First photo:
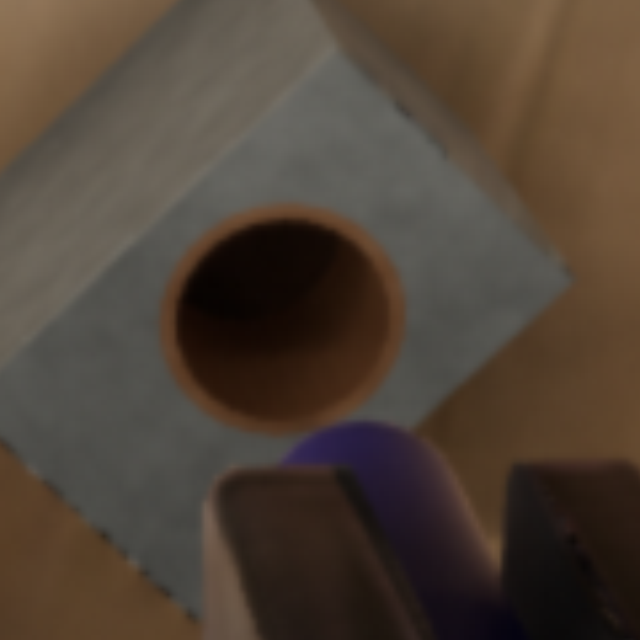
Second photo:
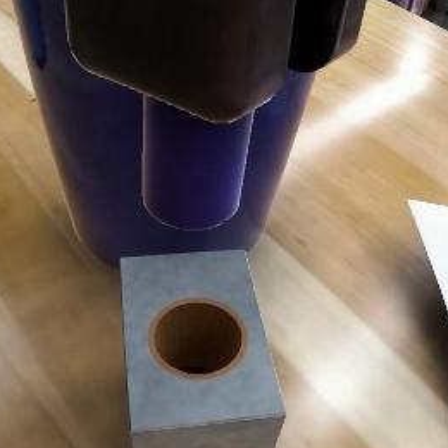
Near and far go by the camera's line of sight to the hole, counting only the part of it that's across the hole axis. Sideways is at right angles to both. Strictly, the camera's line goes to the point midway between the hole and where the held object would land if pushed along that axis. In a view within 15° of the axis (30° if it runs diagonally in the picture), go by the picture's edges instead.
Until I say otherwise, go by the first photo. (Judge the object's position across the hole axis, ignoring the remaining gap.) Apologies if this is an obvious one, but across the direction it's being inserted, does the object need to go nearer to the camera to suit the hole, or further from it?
nearer
